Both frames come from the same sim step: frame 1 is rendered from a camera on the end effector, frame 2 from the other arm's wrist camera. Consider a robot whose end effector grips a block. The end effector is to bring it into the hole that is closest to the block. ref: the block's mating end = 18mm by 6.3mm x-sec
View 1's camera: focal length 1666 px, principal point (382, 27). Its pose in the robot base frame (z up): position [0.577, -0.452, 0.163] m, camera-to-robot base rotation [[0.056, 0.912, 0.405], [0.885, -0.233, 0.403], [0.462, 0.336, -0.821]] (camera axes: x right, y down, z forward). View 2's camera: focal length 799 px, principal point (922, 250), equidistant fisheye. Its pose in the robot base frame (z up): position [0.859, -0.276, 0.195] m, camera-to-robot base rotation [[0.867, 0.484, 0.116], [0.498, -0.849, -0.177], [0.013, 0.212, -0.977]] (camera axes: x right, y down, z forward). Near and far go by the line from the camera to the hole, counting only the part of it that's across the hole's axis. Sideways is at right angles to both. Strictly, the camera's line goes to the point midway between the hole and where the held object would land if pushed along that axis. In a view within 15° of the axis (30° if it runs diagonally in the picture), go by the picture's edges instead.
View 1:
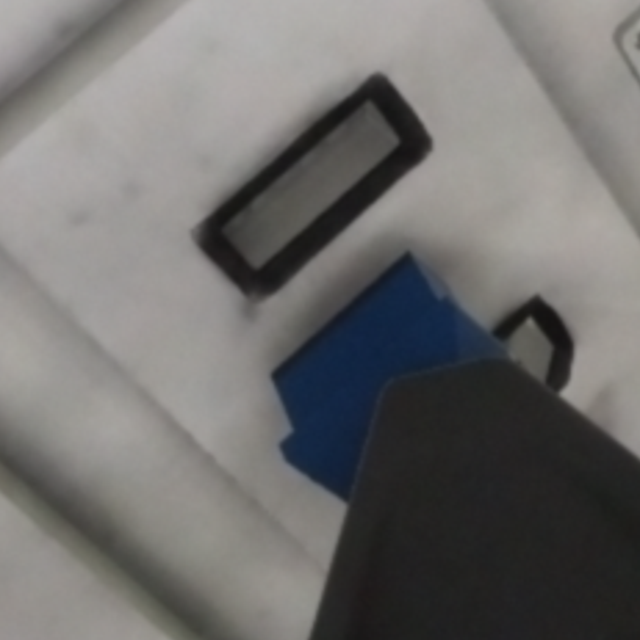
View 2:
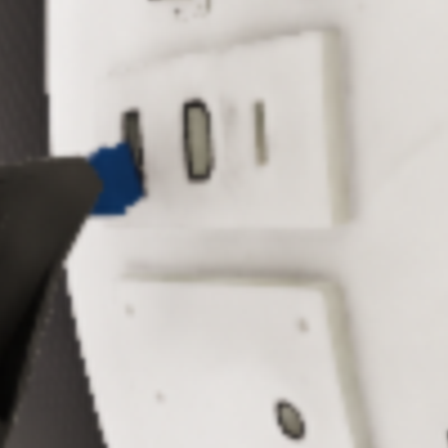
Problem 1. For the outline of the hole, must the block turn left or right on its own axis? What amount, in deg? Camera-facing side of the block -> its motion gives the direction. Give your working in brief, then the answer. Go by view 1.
Across its leading end, its midline runs from (290, 390) to (427, 267)
Matched to the hole, that would run from (282, 382) to (435, 274)
So it's rolled about 9° left
Final answer: 9° right
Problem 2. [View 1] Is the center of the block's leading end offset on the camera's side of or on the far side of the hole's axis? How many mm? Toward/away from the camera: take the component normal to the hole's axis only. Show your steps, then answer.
View 1: leading end at (358, 328), hole at (314, 186)
View 2: leading end at (133, 170), hole at (132, 149)
Let g be the gap along the axis, d the offset away from view 1's camera, and s the offset to the right in view 1
s ≈ -6.5 mm
In view 1 it looks 12.6 mm out along the axis: 0.6 g + 0.8 d + 0.03 s = 12.6
In view 2 it looks 0.2 mm out along the axis: 0.83 g - 0.56 d + 0.03 s = 0.2
Solving: g = 7.5 mm, d = 10.4 mm
Final answer: 10.4 mm to the far side
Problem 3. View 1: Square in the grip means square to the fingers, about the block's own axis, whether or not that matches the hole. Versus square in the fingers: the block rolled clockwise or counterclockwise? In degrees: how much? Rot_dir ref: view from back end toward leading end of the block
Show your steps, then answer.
Across its leading end, its midline runs from (290, 390) to (427, 267)
Square in the fingers, that would run from (282, 382) to (435, 274)
So it's rolled about 8° counterclockwise
Final answer: 8° counterclockwise
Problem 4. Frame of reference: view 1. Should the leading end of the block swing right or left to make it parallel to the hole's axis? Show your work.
Leading end at (358, 328)
10 mm back along its center line: (391, 393)
If it were straight, that would be at (408, 381)
The difference has a component of 20.1 px left
At about 11.07 px/mm, that's 20.1 / 11.07 = 1.8 mm
Its back end leans asin(1.8 / 10) = 10° that way, so its leading end points right
Final answer: Left
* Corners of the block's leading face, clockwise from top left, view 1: (269, 374), (408, 249), (447, 283), (310, 405)
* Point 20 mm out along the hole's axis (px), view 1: (413, 282)
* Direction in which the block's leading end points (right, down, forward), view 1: [-0.31, -0.44, 0.84]
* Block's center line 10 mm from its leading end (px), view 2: (110, 181)
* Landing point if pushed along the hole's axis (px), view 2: (151, 166)
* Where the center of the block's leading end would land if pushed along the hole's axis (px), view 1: (325, 292)
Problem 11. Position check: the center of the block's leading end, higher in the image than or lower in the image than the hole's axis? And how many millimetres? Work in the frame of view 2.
6.2 mm lower
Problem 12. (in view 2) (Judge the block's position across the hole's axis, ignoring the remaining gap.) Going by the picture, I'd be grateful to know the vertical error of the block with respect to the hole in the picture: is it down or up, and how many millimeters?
Down, 6.2 mm
